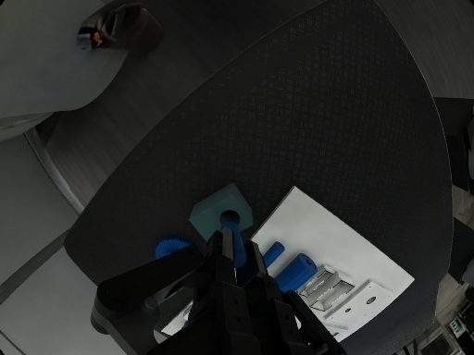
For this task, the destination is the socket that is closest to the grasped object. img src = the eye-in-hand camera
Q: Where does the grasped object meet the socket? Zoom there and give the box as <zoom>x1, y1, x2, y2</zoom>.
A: <zoom>170, 170, 270, 270</zoom>
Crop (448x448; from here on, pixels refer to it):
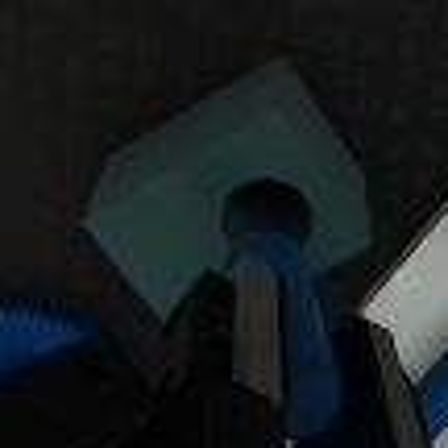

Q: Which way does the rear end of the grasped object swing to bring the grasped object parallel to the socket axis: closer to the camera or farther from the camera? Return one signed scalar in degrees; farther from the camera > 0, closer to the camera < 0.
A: 7.1

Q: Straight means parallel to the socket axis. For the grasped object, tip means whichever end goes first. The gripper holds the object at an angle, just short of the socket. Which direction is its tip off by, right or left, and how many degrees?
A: Left, 7.1 degrees

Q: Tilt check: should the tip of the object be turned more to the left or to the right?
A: right

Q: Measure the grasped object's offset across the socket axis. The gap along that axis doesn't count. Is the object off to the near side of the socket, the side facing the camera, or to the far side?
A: far
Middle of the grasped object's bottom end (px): (264, 265)
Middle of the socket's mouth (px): (266, 220)
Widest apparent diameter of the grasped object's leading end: 79 px
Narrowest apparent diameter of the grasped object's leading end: 70 px
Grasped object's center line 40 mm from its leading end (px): (286, 369)
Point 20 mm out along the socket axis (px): (262, 270)
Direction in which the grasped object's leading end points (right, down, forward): [-0.12, -0.19, 0.97]
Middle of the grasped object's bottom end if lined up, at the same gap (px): (264, 249)
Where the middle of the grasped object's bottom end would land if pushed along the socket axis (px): (266, 236)
